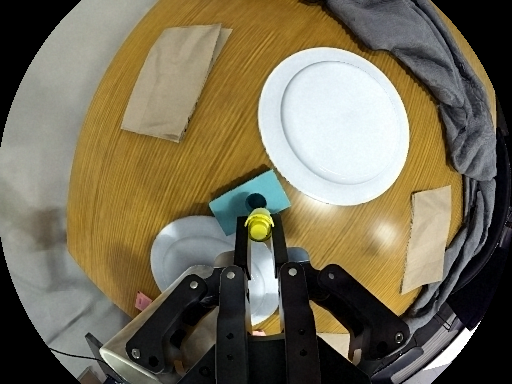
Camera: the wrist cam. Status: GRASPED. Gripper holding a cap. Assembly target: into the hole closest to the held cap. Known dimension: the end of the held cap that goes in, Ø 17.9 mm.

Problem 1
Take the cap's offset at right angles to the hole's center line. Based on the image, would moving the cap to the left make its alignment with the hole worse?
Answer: No

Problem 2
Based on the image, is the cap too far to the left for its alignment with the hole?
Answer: No

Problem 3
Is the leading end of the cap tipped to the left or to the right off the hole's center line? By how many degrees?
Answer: left, 1°

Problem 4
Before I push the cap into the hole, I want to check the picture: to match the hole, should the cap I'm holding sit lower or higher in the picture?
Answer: higher

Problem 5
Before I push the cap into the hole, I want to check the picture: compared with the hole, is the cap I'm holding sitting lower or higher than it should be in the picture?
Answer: lower

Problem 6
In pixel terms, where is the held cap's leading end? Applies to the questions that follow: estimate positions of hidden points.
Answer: [260, 217]

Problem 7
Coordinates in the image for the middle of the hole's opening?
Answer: [255, 203]

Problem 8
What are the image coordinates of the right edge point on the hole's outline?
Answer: [266, 203]

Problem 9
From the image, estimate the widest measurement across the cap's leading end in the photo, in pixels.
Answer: 22 px

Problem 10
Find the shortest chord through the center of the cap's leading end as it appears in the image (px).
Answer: 20 px

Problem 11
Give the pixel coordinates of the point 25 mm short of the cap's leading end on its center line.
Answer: [258, 230]

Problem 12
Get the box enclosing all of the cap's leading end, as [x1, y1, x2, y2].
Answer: [250, 207, 271, 227]

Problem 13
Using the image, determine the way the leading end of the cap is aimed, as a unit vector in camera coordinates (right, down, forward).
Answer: [0.07, -0.16, 0.98]

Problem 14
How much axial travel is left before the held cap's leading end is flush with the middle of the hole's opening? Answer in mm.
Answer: Hard to tell when looking along the axis: about 15 to 31 mm. A look from the side would help.

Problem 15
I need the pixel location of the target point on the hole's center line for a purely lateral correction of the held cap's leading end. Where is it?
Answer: [252, 212]

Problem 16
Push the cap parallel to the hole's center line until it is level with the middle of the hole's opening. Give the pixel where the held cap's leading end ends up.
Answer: [262, 208]

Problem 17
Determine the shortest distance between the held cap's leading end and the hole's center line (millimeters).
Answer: 7.4 mm
